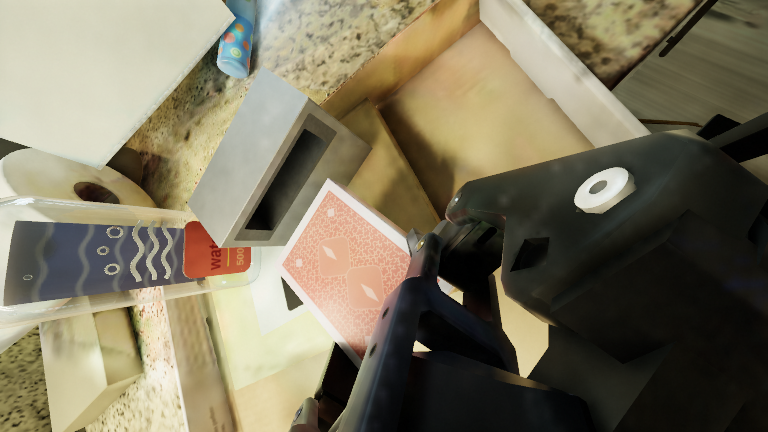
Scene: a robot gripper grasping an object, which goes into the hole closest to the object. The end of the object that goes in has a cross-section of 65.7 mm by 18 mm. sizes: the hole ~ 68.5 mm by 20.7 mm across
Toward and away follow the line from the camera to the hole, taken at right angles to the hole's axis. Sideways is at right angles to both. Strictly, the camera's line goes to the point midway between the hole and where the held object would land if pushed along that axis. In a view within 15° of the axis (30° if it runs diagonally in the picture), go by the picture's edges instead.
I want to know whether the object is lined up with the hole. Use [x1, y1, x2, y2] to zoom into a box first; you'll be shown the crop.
[140, 50, 450, 360]
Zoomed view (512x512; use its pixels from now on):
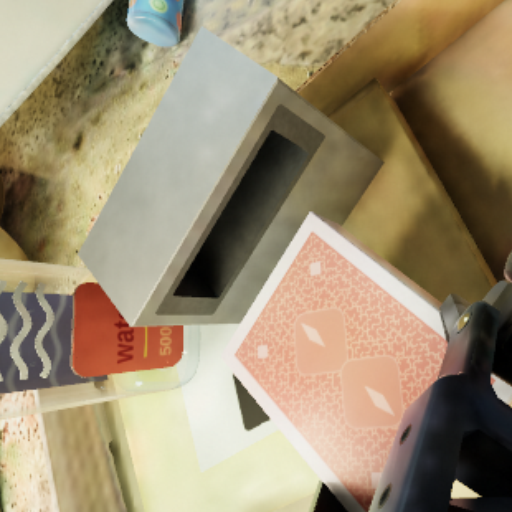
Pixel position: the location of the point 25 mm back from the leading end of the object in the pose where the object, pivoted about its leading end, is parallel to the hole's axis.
(321, 329)
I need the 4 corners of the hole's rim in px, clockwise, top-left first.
(271, 129), (310, 152), (218, 298), (170, 296)
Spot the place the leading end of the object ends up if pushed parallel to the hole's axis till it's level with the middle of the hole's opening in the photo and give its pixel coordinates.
(252, 261)
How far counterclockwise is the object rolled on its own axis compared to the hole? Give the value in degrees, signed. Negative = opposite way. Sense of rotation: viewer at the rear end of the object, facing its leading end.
-2
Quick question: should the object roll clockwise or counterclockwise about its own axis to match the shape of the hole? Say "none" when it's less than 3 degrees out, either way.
none
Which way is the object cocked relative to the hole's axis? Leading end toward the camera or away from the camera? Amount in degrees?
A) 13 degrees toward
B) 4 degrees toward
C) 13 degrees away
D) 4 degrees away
D
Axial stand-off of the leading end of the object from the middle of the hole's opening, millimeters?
18.1 mm
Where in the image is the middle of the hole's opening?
(242, 222)
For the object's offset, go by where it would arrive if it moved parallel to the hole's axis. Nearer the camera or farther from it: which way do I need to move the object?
Nearer the camera.
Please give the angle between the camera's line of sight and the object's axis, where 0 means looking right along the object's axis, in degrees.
53
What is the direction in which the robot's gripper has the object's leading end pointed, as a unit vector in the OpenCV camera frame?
[-0.72, -0.55, 0.43]
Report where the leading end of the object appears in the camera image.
(279, 288)
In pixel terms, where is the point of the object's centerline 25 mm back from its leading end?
(320, 327)
